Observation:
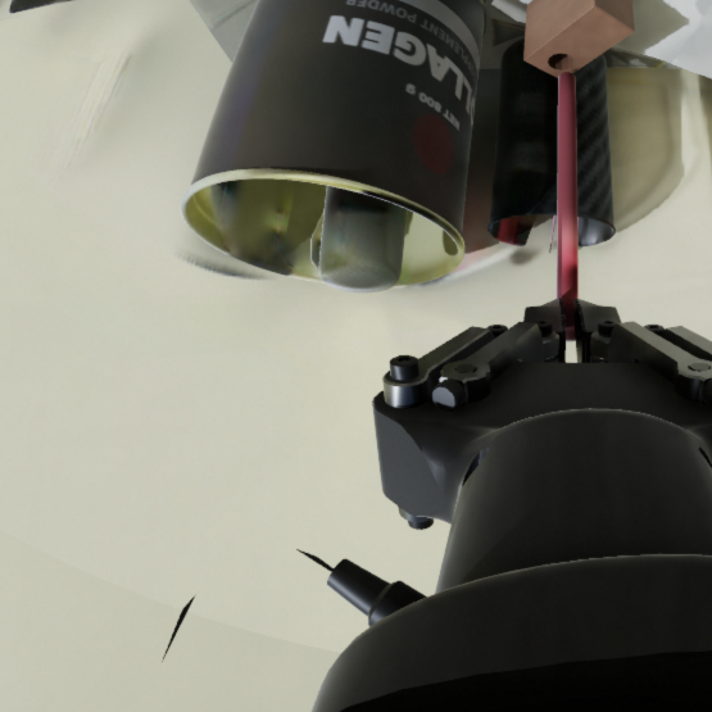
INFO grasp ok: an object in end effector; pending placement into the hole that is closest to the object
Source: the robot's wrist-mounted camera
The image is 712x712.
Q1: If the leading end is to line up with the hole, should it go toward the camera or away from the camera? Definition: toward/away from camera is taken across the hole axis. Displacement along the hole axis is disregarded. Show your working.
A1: Leading end at [566, 76], hole at [561, 61]
Gap along the axis ≈ 6.7 mm
Pushed straight in, it lands at [566, 65]
Its miss has a component of 3.8 px away from the camera
Scale that way ≈ 1.26 px/mm
Offset = 3.8 / 1.26 = 3.0 mm
So: Toward

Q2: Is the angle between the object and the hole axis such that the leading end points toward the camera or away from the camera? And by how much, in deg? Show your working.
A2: If it were straight, the object would be seen about 52° from end-on
It's seen about 51° from end-on
Its tail end leans 52 - 51 = 1° toward the camera, so its leading end points away from the camera
So: Away, 1 degree

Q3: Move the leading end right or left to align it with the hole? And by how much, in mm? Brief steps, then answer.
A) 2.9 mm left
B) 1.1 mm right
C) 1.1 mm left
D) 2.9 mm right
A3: Leading end at [566, 76], hole at [561, 61]
Gap along the axis ≈ 6.7 mm
Pushed straight in, it lands at [566, 65]
Its miss has a component of 5.8 px right
Scale that way ≈ 2.01 px/mm
Offset = 5.8 / 2.01 = 2.9 mm
So: A

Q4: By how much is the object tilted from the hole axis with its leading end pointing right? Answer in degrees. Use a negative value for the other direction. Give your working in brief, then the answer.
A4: Leading end at [566, 76]
50 mm back along its center line: [567, 162]
If it were straight, that would be at [566, 163]
The difference has a component of 1.2 px right
At about 2.22 px/mm, that's 1.2 / 2.22 = 0.5 mm
Its tail end leans asin(0.5 / 50) = 1° that way, so its leading end points left
So: -1

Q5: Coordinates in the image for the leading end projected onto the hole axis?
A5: [561, 72]
